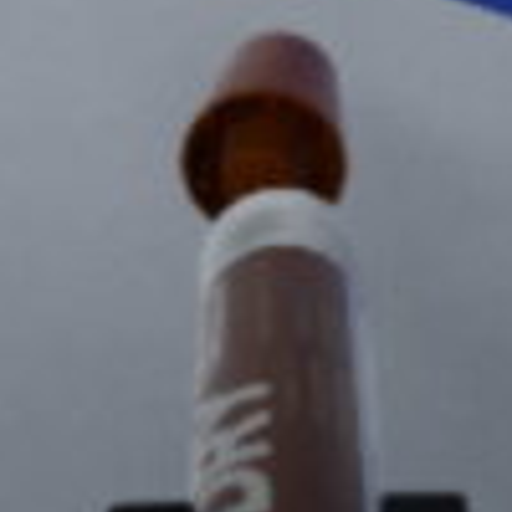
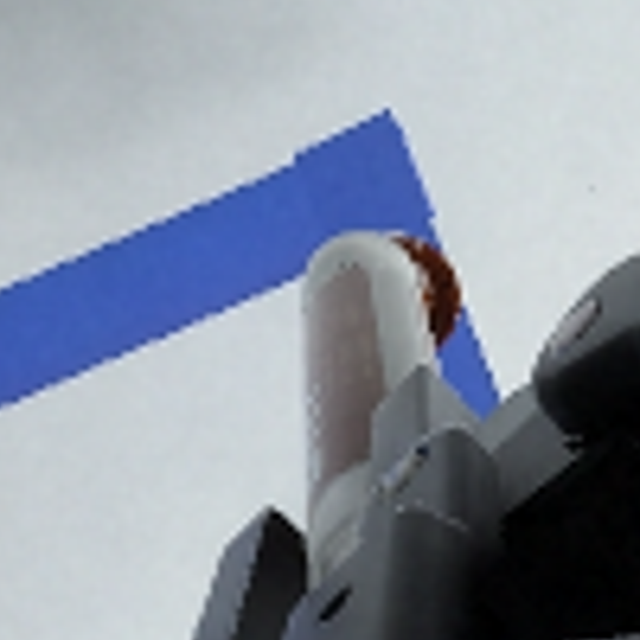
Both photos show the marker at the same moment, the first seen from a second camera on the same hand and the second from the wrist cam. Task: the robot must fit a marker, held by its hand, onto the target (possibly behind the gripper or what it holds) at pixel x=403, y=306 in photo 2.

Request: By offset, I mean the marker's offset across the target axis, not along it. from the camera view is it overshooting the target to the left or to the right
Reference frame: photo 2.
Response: to the left

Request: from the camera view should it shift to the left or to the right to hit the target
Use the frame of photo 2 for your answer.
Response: to the right

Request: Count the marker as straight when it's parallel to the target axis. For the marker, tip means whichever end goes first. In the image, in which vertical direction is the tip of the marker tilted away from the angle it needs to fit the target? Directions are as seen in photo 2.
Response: Up

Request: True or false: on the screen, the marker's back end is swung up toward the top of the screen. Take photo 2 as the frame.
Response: False

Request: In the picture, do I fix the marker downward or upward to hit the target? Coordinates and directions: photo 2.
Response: Fix it downward in the picture.

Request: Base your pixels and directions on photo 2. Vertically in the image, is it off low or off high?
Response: High

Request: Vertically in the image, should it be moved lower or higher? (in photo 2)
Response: Lower
